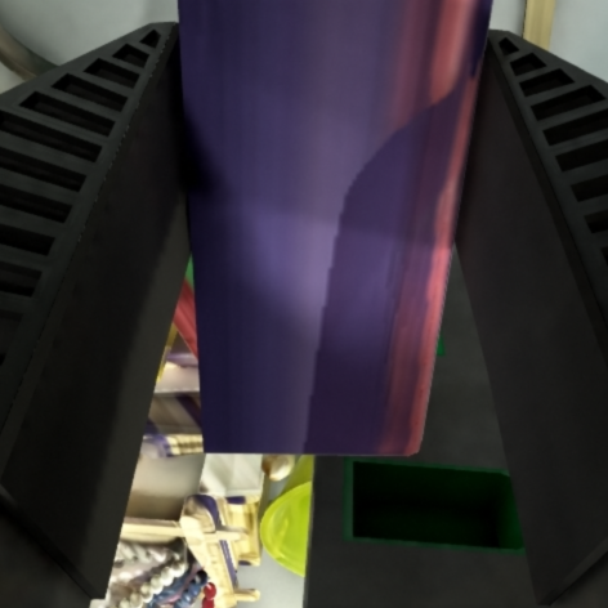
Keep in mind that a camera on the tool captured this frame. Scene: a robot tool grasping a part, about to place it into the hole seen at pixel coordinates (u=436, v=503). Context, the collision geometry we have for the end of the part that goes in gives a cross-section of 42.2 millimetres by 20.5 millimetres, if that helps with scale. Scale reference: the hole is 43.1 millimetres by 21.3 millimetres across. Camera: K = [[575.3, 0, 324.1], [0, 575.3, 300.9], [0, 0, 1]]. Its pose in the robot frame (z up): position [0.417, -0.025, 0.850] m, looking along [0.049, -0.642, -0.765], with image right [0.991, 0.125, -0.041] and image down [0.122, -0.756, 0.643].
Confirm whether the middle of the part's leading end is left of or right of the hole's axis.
left

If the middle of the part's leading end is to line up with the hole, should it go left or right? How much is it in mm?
right, 31.5 mm

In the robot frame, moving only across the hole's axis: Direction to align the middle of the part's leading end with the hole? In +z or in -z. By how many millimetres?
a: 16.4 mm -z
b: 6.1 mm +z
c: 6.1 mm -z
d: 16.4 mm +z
c

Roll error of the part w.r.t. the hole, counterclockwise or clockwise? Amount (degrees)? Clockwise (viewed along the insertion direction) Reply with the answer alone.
counterclockwise, 5.1°

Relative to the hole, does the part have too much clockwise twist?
No.

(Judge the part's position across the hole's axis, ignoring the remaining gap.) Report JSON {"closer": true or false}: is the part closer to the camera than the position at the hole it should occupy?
{"closer": true}

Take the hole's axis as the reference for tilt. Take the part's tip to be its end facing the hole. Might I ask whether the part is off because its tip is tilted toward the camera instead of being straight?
Yes

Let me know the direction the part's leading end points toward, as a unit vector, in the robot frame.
[0.08, -0.99, 0.12]

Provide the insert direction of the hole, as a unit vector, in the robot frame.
[0.06, -1.00, 0.00]

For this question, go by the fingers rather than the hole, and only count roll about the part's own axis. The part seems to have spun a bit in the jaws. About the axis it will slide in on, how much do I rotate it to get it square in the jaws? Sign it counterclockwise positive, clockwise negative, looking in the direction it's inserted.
-3.0°

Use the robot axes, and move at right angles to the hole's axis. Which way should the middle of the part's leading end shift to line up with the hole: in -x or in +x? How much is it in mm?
+x, 33.7 mm

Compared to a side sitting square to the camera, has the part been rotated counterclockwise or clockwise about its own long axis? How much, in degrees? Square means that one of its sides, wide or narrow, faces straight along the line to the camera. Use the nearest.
counterclockwise, 4.0°

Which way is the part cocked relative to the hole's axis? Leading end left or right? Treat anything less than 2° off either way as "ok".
right

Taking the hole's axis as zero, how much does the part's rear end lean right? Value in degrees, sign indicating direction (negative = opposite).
-2.7

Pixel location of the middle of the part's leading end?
[311, 424]

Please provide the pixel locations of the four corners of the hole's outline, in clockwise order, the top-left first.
[353, 461], [511, 474], [529, 550], [352, 536]

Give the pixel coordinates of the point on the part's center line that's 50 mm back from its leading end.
[324, 199]

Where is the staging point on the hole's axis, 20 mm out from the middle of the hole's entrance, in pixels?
[453, 457]

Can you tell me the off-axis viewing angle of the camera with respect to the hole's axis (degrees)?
33.5°

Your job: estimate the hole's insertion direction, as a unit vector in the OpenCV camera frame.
[-0.07, 0.76, 0.64]

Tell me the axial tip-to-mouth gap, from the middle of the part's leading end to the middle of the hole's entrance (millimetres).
36.2 mm

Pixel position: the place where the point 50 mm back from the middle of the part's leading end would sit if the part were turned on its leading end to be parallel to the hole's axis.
[329, 218]

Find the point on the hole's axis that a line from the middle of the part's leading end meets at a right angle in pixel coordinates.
[468, 413]

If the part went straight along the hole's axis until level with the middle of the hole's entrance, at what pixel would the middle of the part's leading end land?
[303, 515]

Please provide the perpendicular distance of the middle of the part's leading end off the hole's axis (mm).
34.3 mm
